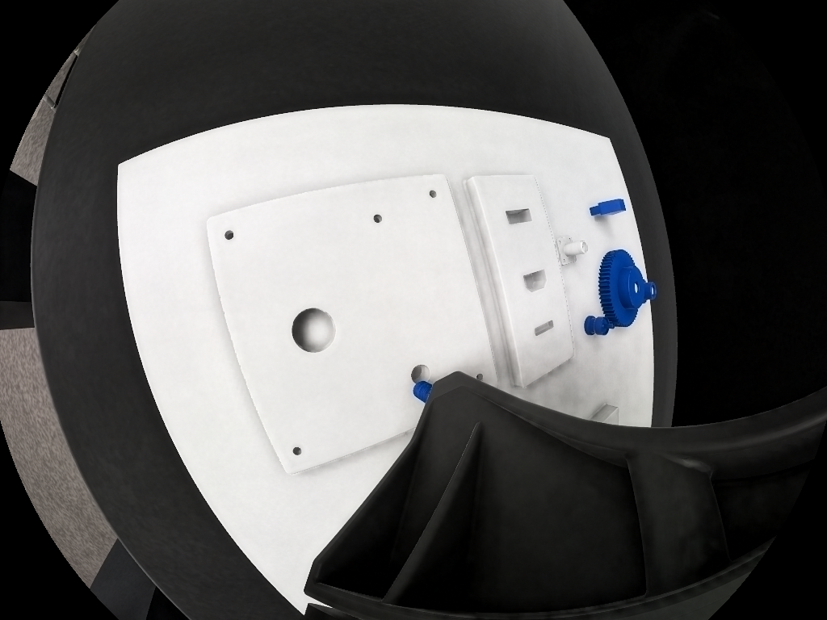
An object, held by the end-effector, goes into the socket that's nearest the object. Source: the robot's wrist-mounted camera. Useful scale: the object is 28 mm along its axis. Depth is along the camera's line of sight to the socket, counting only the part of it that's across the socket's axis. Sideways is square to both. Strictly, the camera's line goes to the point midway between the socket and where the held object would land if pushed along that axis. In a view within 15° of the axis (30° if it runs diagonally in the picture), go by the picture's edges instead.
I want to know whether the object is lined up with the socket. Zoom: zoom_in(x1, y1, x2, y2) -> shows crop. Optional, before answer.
zoom_in(370, 350, 470, 450)
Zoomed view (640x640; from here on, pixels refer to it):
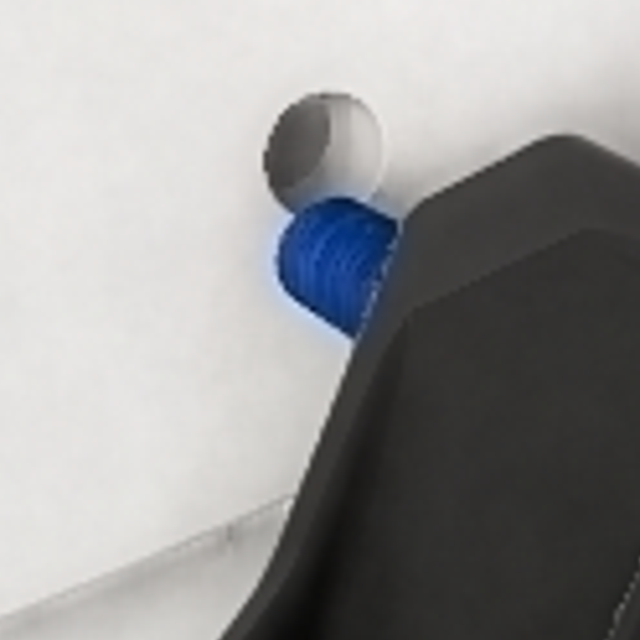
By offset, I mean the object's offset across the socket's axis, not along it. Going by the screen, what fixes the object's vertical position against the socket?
Bring it higher
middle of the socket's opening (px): [327, 157]
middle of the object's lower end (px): [329, 252]
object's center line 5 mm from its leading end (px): [361, 271]
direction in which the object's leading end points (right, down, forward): [-0.39, -0.01, 0.92]
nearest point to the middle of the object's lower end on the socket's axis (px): [342, 164]
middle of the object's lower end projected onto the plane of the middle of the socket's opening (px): [314, 243]
